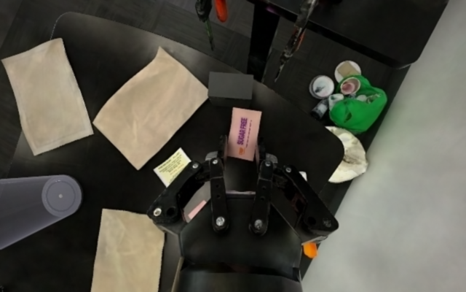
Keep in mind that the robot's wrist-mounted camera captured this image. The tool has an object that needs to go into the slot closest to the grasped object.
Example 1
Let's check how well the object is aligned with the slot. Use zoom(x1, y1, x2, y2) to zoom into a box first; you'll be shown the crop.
zoom(190, 60, 320, 190)
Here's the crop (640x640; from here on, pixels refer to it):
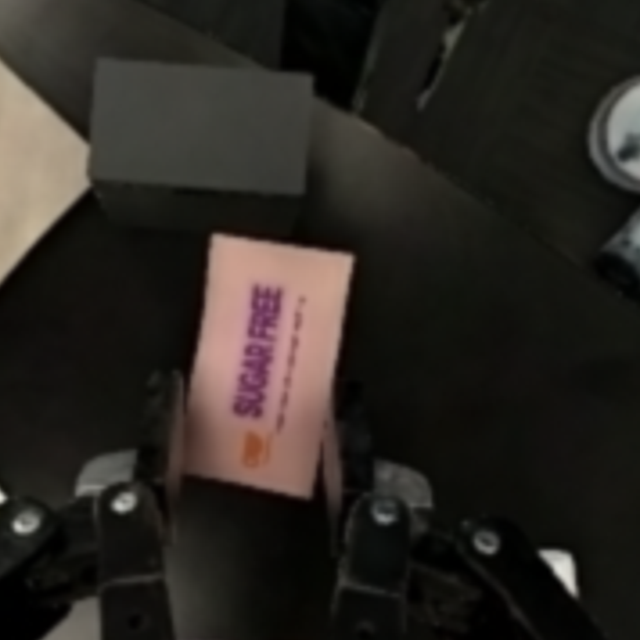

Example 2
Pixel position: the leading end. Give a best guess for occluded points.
x=282, y=244

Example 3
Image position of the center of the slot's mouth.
x=194, y=192

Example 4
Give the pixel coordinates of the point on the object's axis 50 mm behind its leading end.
x=251, y=441

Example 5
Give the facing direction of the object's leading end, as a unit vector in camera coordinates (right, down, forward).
[0.16, -0.99, -0.02]

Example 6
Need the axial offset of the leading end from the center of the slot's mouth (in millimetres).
13.6 mm

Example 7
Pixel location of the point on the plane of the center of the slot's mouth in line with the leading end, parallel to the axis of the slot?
x=287, y=189

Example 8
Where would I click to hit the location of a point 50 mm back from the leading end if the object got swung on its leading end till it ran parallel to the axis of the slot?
x=265, y=443

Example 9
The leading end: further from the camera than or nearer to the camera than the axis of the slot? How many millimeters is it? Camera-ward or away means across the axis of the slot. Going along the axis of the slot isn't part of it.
Can't tell exactly from this view: somewhere between 13.0 mm nearer and 0.0 mm. I'd look again from closer, or from another side.

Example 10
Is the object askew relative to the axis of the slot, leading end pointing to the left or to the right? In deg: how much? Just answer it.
Right, 4.1°
